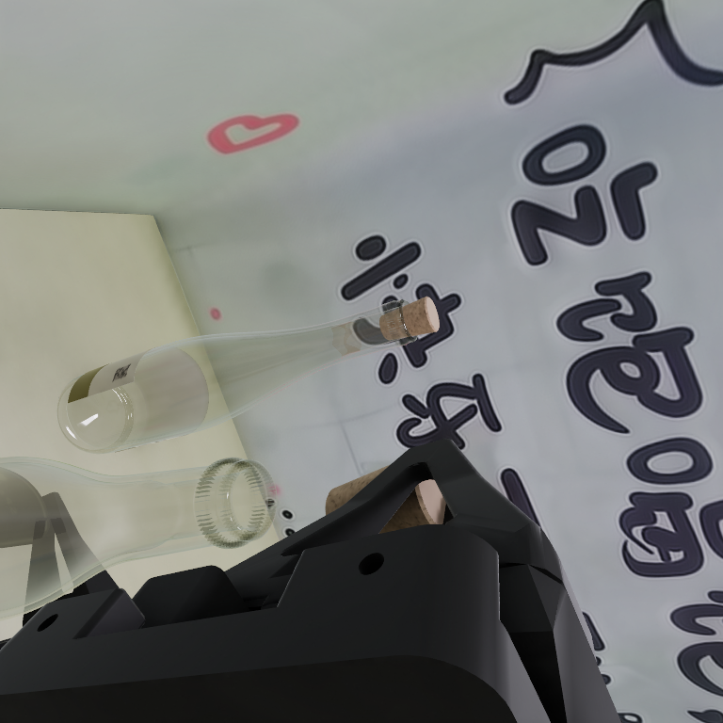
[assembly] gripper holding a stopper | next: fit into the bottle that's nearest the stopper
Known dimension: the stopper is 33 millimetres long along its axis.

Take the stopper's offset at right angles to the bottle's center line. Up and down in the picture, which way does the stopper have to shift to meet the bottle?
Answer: Up
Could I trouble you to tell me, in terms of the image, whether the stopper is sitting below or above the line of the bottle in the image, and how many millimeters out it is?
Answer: Below, 9 mm
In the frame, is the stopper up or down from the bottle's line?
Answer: It's down from the line in the frame.
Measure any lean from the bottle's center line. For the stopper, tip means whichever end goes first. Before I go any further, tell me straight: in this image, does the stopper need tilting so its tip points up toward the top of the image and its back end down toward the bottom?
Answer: Yes
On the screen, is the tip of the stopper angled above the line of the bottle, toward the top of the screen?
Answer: No
